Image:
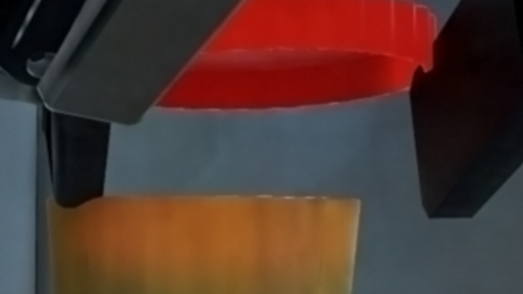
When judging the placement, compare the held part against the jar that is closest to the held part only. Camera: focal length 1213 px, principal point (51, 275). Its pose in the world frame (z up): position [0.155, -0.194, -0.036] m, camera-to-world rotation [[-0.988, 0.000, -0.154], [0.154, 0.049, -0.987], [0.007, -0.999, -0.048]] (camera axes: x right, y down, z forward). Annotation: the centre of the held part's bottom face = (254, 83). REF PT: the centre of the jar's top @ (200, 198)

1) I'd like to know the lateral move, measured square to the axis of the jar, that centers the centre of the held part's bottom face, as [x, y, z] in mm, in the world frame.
[7.1, -2.1, 0.0]

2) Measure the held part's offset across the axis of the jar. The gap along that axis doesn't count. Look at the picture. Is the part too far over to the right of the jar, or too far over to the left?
right

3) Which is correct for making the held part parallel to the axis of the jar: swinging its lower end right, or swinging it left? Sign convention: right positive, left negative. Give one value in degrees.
-1

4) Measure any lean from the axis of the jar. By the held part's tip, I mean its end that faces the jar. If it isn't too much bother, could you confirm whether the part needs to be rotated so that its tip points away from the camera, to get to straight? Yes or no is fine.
Yes

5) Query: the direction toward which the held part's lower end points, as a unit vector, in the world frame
[0.00, 0.07, -1.00]

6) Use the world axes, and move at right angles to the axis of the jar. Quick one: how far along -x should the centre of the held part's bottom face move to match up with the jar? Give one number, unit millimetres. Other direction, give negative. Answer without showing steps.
-7

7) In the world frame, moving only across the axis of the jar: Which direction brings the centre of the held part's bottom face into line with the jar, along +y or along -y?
-y
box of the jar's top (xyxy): [47, 195, 361, 201]
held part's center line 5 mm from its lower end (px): (253, 49)
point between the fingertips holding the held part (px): (251, 155)
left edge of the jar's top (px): (46, 198)
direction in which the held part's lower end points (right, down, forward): [0.01, 1.00, -0.02]
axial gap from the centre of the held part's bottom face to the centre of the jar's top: 17 mm
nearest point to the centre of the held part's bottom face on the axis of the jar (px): (202, 84)
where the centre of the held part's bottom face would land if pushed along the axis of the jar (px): (252, 199)
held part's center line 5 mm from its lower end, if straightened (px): (254, 48)
